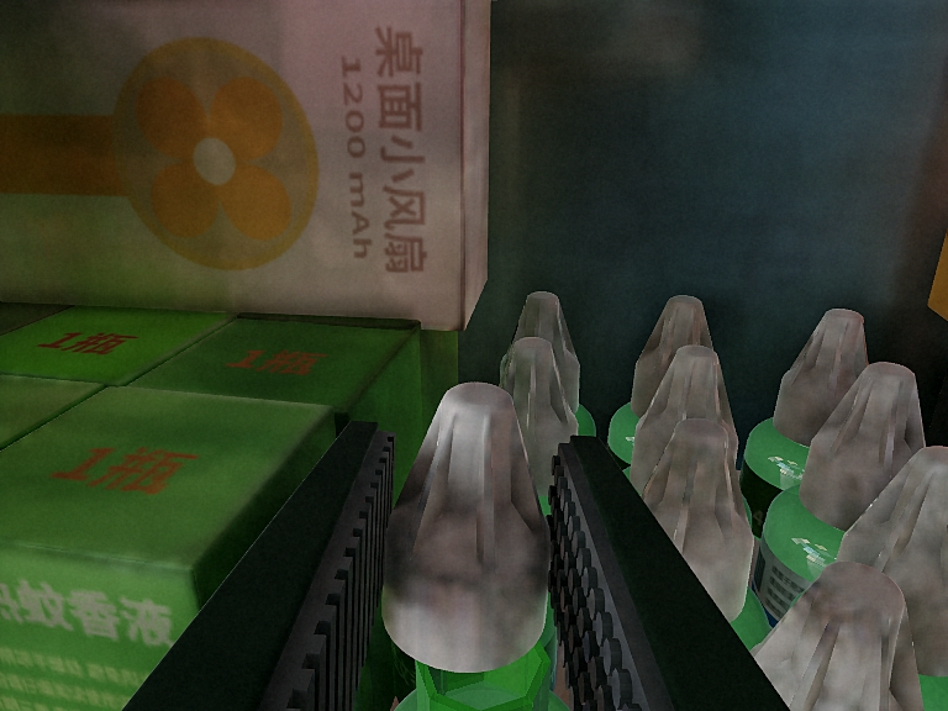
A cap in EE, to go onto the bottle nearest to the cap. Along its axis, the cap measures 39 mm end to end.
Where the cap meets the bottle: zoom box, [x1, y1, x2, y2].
[350, 241, 820, 711]
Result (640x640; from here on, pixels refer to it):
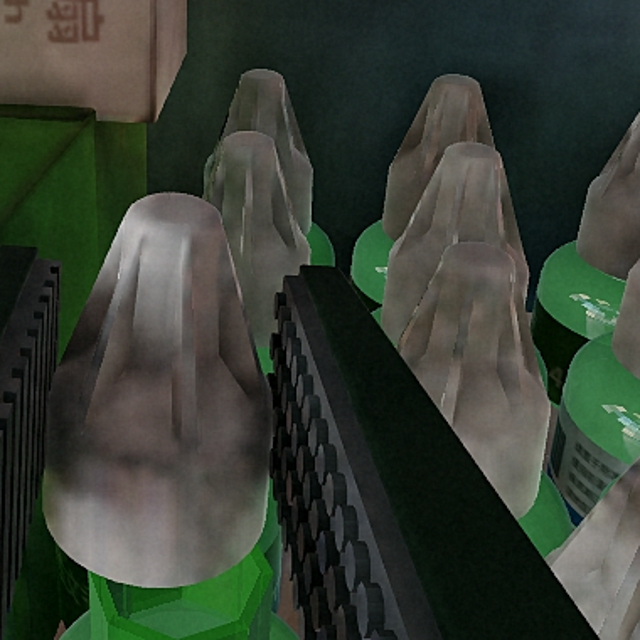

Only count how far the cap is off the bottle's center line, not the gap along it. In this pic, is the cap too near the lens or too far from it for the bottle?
Too far

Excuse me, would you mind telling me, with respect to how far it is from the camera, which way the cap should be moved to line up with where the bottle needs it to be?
Nearer the camera

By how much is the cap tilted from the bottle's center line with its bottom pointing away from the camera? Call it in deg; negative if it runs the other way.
-1

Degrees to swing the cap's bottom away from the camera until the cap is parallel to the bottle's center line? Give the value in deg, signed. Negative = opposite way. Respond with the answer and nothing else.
1

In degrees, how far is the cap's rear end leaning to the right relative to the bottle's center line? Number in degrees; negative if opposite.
4

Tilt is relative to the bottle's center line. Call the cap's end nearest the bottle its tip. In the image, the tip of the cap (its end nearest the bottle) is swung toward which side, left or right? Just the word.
left
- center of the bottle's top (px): [180, 569]
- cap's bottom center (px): [154, 499]
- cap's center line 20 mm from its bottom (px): [164, 360]
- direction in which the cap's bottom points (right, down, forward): [-0.06, 0.93, 0.37]
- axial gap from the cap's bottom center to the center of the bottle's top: 4.6 mm
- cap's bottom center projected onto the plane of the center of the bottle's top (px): [154, 527]
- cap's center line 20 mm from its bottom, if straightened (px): [152, 361]
